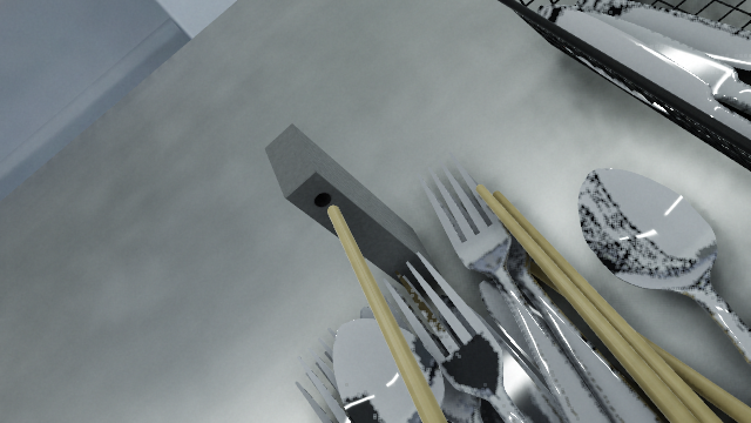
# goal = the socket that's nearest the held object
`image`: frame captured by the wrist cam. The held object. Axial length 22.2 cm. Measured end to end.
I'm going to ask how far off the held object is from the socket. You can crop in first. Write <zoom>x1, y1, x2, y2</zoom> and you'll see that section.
<zoom>260, 120, 400, 260</zoom>
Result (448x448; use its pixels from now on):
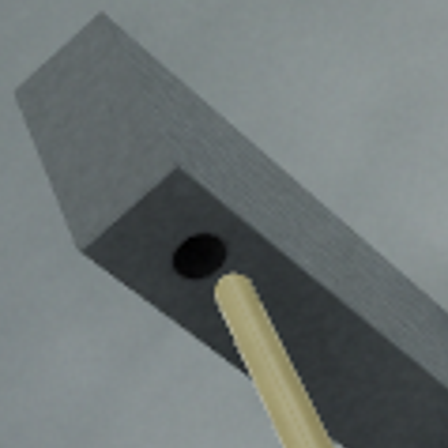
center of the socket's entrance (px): (199, 256)
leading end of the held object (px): (229, 282)
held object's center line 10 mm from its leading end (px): (261, 348)
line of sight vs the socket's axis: 41°
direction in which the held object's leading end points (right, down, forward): [-0.37, -0.68, 0.64]
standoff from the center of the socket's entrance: 12.2 mm
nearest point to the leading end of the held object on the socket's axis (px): (232, 324)
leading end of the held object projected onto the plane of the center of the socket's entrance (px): (196, 215)
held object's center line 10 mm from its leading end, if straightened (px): (258, 342)

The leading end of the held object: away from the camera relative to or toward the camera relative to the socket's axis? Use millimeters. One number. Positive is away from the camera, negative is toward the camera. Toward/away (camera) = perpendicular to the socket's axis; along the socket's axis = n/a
-5.6

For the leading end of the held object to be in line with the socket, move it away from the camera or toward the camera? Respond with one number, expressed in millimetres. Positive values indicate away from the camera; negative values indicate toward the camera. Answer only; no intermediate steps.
5.6

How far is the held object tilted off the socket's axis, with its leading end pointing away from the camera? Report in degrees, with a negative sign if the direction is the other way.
-6

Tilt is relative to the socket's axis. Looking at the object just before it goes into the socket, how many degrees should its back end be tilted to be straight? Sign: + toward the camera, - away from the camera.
+6°
